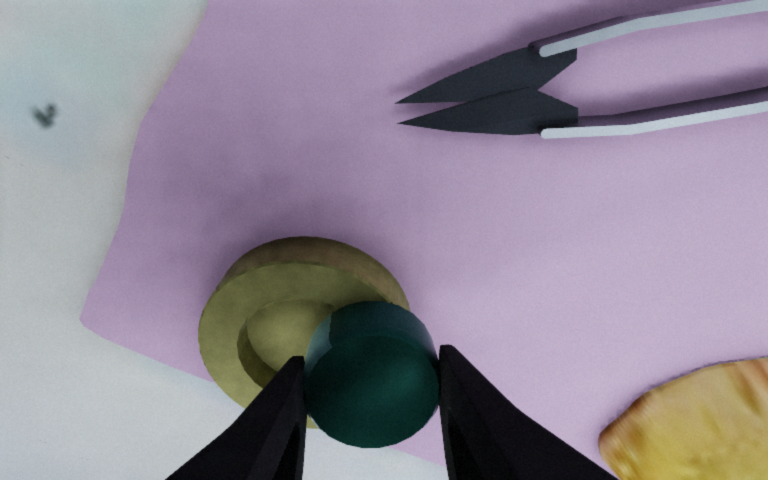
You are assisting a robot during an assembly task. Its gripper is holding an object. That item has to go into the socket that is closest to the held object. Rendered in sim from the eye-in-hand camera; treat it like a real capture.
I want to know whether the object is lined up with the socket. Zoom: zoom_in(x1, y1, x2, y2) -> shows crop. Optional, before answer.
zoom_in(170, 20, 630, 480)
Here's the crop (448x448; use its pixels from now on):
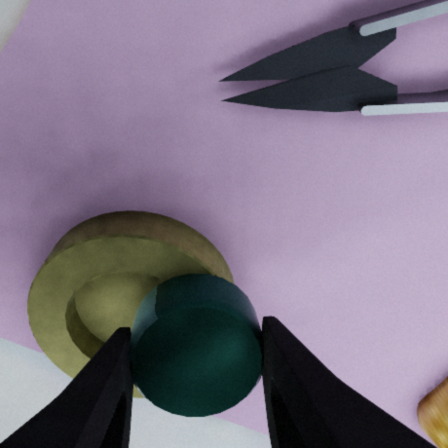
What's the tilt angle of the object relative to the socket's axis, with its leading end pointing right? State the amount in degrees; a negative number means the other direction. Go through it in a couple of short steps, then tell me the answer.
Leading end at (195, 330)
10 mm back along its center line: (196, 352)
If it were straight, that would be at (193, 357)
The difference has a component of 2.3 px right
At about 3.96 px/mm, that's 2.3 / 3.96 = 0.6 mm
Its tail end leans asin(0.6 / 10) = 3° that way, so its leading end points left
Answer: -3
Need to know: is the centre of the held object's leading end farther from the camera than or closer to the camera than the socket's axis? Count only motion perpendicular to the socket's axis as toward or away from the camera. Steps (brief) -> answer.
Leading end at (195, 330), socket at (131, 325)
Gap along the axis ≈ 4.0 mm
Pushed straight in, it lands at (196, 320)
Its miss has a component of 16.5 px closer to the camera
Scale that way ≈ 2.74 px/mm
Offset = 16.5 / 2.74 = 6.0 mm
Answer: closer
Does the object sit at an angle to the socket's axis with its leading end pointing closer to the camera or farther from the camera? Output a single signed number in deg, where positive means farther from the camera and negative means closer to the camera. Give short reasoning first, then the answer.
If it were straight, the object would be seen about 42° from end-on
It's seen about 32° from end-on
Its tail end leans 42 - 32 = 10° closer to the camera, so its leading end points farther from the camera
Answer: 10
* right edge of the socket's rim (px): (196, 336)
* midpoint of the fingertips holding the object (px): (196, 341)
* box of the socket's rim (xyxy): [65, 270, 197, 374]
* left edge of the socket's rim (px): (65, 314)
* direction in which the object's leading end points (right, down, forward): [-0.05, -0.31, 0.95]
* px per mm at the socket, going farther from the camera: 2.7
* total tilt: 11°
